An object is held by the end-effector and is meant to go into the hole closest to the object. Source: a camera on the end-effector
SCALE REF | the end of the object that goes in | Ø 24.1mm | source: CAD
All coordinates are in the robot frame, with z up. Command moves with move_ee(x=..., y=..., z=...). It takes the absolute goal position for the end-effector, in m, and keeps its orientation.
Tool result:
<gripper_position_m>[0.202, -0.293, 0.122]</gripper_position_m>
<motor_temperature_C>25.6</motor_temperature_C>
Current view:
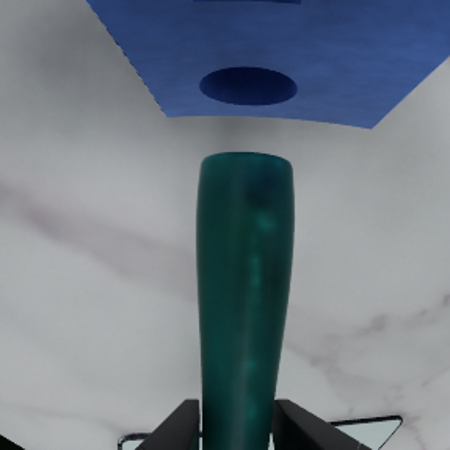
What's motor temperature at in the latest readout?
25.6 C
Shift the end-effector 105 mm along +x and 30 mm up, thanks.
move_ee(x=0.307, y=-0.293, z=0.152)
